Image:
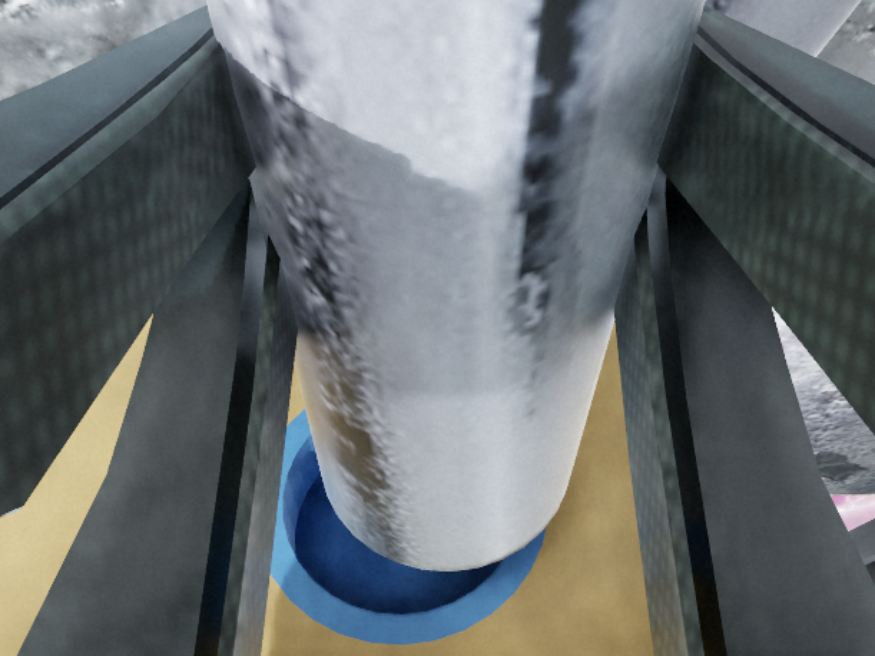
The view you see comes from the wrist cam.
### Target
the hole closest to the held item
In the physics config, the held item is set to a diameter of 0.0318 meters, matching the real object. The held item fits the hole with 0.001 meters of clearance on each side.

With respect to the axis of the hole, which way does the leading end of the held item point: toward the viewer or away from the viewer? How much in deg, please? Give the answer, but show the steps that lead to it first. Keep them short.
If it were straight, the held item would be seen about 28° from end-on
It's seen about 28° from end-on
Its tail end leans 28 - 28 = 0°
Answer: 0 deg

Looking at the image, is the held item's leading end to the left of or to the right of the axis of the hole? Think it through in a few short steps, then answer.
Leading end at [445, 449], hole at [402, 493]
Gap along the axis ≈ 14.5 mm
Pushed straight in, it lands at [445, 498]
Its miss has a component of 42.2 px to the right
Scale that way ≈ 7.04 px/mm
Offset = 42.2 / 7.04 = 6.0 mm
Answer: Right
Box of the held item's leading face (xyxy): [320, 347, 570, 572]
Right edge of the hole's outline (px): [521, 488]
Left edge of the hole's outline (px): [282, 498]
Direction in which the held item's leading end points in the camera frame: [-0.02, 0.61, 0.79]
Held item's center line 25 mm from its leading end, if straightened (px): [447, 335]
